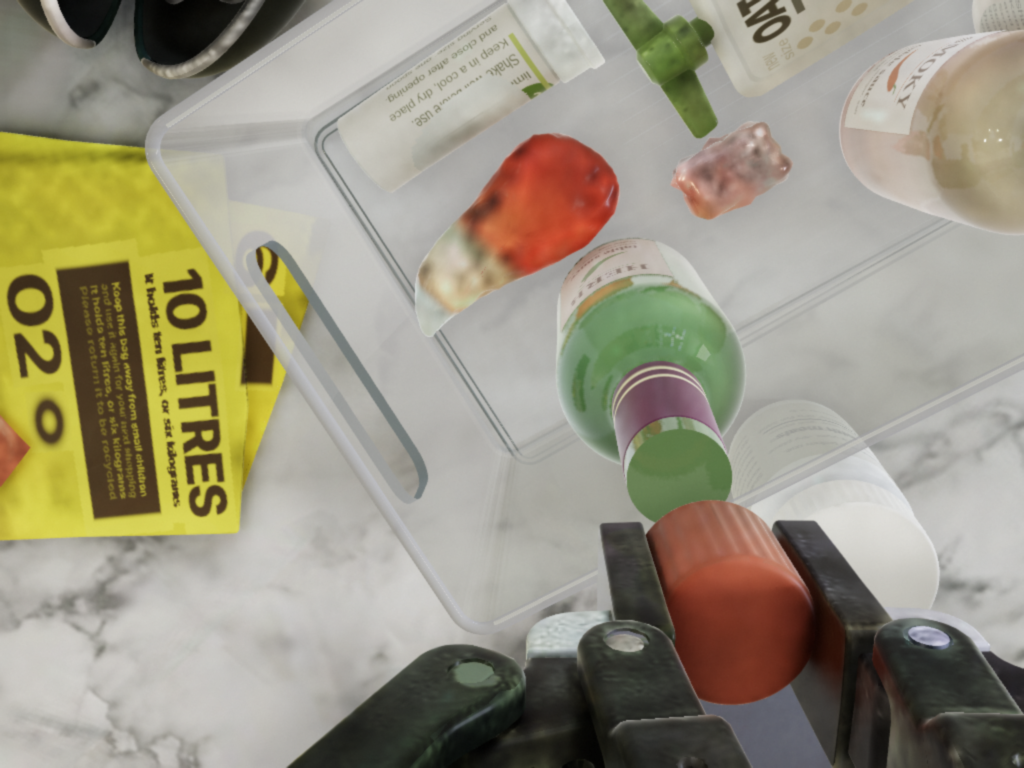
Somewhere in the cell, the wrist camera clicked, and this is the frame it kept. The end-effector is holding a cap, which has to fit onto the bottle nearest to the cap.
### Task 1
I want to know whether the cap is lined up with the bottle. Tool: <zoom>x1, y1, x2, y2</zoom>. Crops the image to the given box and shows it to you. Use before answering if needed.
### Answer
<zoom>540, 370, 890, 720</zoom>
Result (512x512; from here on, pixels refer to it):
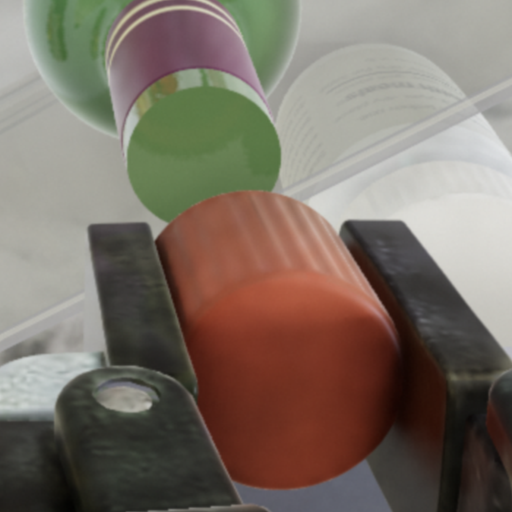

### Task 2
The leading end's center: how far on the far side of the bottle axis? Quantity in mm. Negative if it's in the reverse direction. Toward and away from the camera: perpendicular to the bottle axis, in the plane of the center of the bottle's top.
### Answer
1.8

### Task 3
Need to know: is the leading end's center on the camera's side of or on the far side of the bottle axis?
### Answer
far side

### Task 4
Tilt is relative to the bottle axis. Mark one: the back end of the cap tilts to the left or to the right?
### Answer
right
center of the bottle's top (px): (203, 159)
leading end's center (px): (244, 290)
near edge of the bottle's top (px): (183, 88)
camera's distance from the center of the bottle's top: 20.2 cm

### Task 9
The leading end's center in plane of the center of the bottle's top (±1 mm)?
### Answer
no
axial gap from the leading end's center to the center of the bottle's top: 35.7 mm
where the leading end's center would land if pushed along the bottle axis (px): (210, 170)
